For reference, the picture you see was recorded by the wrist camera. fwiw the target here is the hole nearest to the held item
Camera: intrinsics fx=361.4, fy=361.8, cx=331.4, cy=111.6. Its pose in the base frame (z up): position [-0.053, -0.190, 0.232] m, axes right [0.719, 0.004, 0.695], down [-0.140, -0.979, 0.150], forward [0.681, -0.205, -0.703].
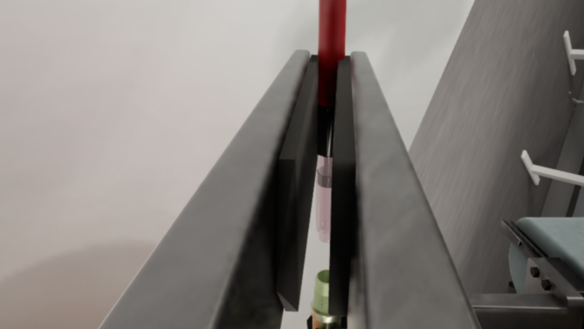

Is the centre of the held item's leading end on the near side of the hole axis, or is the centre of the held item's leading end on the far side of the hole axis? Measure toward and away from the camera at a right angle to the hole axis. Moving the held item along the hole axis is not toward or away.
near side

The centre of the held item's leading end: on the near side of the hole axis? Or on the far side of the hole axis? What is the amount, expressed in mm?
6 mm to the near side

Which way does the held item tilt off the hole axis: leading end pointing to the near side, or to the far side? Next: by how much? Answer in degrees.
13° to the far side

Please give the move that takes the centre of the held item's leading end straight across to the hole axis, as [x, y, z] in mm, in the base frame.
[4.6, -0.3, -3.8]

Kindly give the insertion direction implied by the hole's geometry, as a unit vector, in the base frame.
[-0.05, -1.00, 0.01]

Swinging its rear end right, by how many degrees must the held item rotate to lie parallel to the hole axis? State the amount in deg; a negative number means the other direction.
0

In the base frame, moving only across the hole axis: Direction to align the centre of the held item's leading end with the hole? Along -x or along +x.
+x

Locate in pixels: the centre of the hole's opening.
(328, 276)

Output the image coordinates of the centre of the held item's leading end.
(327, 236)

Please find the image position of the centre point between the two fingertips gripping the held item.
(329, 104)

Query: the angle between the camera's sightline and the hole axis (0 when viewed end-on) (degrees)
56

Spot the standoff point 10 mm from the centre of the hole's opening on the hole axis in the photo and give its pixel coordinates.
(328, 248)

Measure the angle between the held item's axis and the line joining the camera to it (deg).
49

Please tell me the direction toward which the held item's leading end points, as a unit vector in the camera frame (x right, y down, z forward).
[-0.02, 0.93, 0.38]

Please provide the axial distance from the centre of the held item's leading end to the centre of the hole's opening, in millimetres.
17

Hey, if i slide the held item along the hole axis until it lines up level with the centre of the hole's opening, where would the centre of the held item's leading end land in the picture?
(325, 288)

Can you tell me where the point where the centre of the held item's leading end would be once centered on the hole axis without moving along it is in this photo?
(329, 227)

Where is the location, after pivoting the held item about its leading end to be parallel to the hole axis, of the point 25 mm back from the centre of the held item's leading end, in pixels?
(329, 157)
